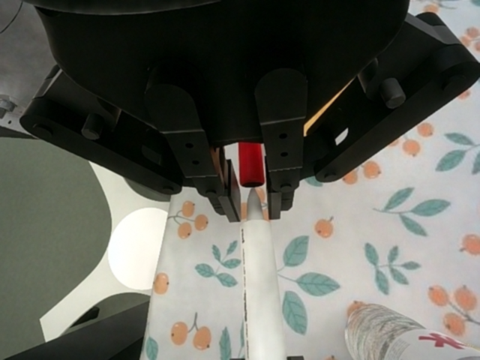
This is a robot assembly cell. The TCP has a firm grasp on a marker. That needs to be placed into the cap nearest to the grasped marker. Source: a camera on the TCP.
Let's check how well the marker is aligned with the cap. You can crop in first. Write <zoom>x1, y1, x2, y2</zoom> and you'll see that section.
<zoom>210, 140, 310, 240</zoom>
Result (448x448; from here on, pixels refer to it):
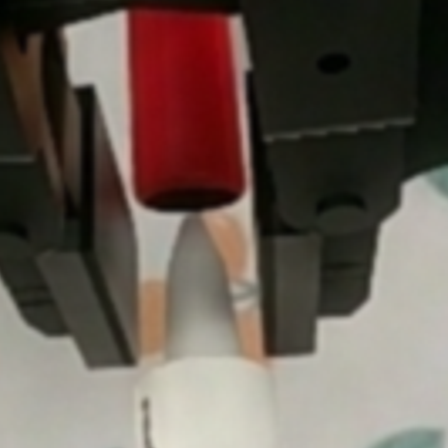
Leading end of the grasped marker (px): (192, 220)
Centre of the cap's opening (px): (190, 200)
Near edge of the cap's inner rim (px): (189, 187)
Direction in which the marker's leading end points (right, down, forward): [-0.03, -0.79, 0.61]
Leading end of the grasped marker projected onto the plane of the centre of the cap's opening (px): (191, 199)

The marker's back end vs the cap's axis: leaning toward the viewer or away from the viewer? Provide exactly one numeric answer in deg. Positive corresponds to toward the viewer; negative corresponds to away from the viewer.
+21

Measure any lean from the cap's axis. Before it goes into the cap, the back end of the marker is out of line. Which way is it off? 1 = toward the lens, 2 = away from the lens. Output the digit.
1
